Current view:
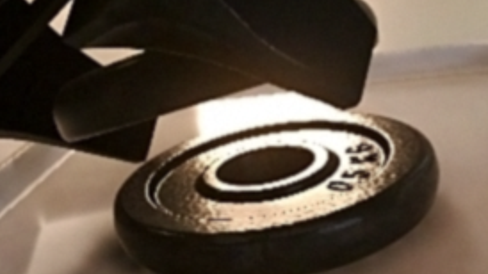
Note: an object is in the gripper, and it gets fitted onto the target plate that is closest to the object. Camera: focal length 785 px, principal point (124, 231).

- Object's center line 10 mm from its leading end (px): (207, 63)
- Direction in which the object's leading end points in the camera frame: [0.29, 0.95, 0.14]
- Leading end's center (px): (217, 97)
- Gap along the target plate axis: 20.5 mm
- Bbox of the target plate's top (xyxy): [116, 109, 429, 234]
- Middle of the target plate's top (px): (266, 163)
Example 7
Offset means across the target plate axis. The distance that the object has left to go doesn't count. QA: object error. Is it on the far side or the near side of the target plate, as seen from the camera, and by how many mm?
Far side, 6.5 mm
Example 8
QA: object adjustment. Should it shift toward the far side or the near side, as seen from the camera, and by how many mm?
Near side, 6.5 mm
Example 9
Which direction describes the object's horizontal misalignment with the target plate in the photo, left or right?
Left
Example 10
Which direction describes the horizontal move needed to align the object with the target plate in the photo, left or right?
Right
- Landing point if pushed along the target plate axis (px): (230, 162)
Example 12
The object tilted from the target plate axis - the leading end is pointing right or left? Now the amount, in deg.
Right, 5°
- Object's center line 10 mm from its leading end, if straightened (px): (211, 63)
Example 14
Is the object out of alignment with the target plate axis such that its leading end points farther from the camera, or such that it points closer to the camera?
Closer
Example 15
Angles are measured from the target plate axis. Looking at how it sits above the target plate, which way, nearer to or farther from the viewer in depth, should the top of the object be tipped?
Toward the viewer
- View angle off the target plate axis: 69°
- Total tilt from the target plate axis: 16°
